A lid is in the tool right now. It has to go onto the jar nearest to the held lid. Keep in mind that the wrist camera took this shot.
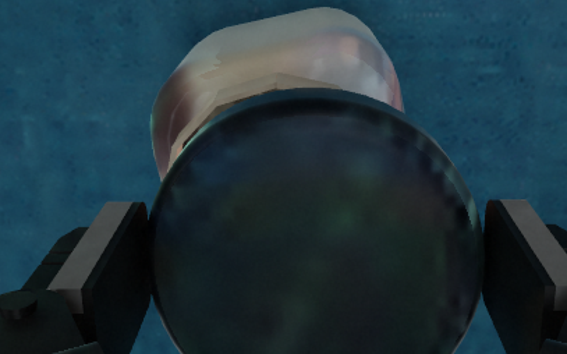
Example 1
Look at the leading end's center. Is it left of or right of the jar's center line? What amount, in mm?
7.5 mm right
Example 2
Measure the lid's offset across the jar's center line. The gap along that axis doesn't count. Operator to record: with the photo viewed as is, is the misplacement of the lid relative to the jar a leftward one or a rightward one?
Rightward
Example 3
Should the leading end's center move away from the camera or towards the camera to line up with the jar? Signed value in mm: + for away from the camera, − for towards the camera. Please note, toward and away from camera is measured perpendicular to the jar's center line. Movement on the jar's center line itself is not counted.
5.3
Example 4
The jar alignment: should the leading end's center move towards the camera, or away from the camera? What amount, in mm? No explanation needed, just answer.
5.3 mm away
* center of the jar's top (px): (282, 199)
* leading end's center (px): (312, 245)
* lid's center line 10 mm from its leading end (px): (313, 267)
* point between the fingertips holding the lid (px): (316, 246)
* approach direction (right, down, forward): [0.00, -0.31, 0.95]
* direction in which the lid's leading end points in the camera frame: [0.00, -0.28, 0.96]
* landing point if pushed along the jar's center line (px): (312, 181)
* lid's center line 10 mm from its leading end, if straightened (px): (313, 268)
